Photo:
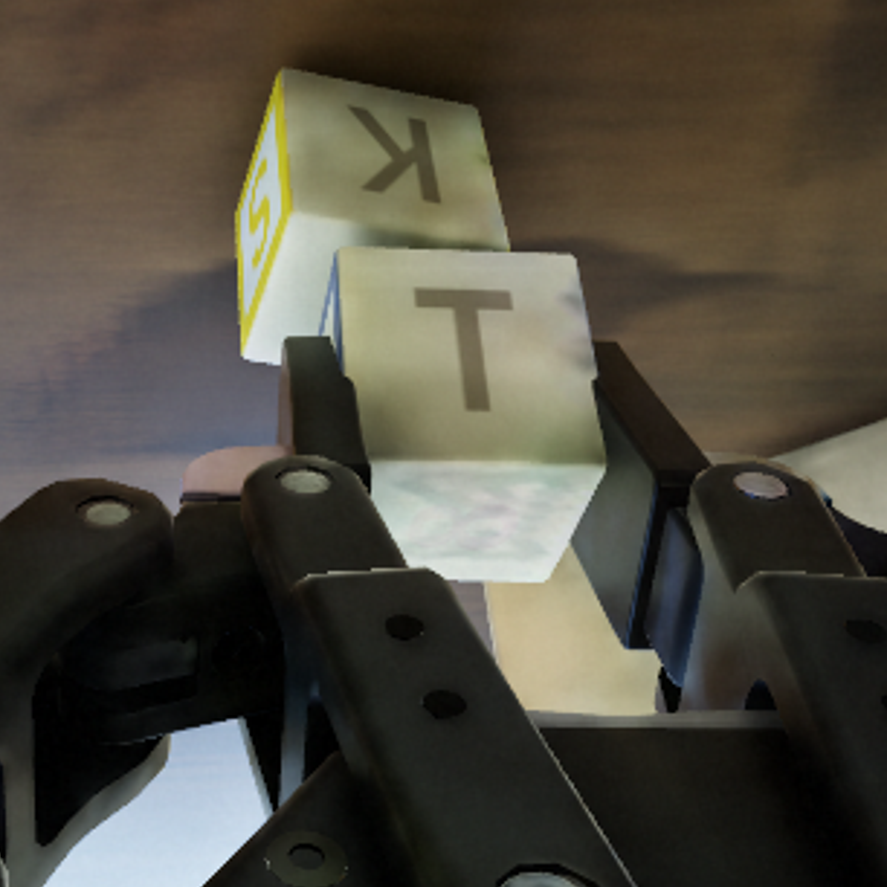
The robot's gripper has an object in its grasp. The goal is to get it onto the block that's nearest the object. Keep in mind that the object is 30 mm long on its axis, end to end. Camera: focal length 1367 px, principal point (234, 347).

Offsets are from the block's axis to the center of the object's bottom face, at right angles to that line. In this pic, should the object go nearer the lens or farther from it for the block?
Nearer
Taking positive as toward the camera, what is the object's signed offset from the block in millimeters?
-1.6 mm
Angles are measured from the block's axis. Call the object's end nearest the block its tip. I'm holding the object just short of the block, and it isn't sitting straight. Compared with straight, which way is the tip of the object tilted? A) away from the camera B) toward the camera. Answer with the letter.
B
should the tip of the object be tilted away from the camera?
yes
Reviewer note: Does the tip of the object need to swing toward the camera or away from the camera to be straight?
The tip needs to swing 6° away from the camera.
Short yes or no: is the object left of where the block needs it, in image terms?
No
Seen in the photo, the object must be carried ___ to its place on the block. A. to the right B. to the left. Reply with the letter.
B
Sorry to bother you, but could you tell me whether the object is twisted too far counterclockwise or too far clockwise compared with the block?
Counterclockwise
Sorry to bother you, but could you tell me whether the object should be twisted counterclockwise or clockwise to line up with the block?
Clockwise
